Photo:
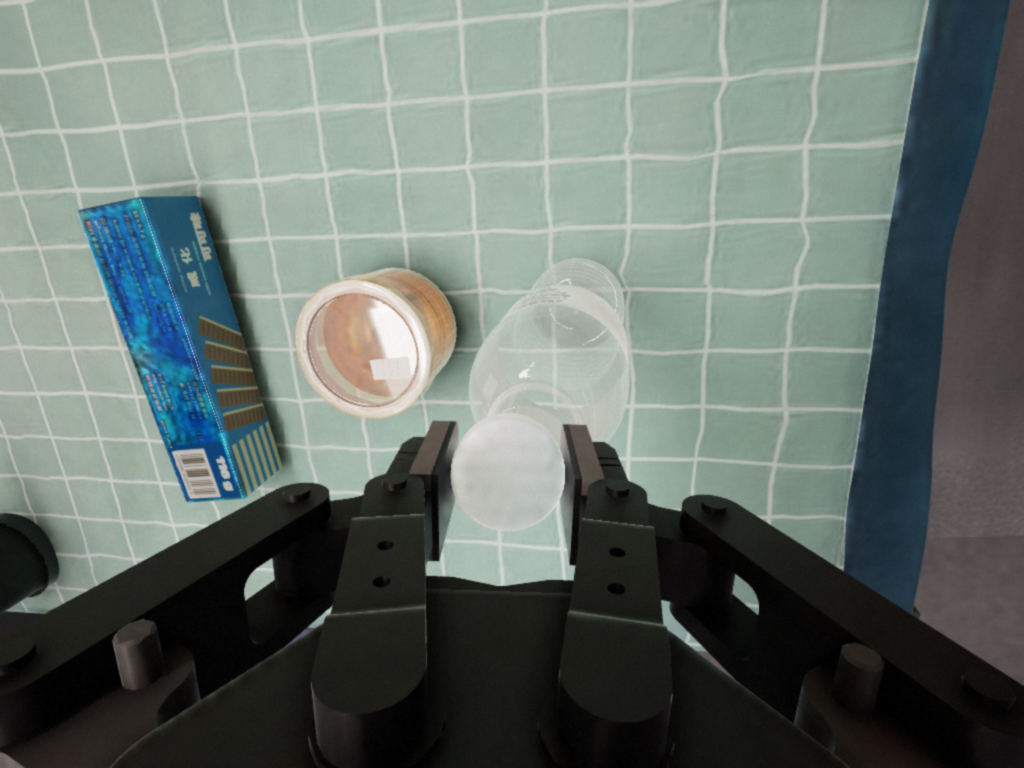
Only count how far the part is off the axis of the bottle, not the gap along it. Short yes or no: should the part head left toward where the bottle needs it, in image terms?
No
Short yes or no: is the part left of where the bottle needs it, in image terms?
Yes
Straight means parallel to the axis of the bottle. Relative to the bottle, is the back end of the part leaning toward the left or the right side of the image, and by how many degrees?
Toward the right side, 3.7 degrees
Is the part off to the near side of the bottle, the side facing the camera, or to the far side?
far
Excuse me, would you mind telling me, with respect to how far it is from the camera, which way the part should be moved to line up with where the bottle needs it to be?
Nearer the camera
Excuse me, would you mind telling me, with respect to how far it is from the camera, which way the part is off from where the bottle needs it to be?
Too far from the camera
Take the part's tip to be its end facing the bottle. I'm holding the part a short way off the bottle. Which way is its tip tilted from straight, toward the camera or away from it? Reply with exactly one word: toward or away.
away
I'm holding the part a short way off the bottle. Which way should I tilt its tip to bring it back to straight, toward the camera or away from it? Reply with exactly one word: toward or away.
toward
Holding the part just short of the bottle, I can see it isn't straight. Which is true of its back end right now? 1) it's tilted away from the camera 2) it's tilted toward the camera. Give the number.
2
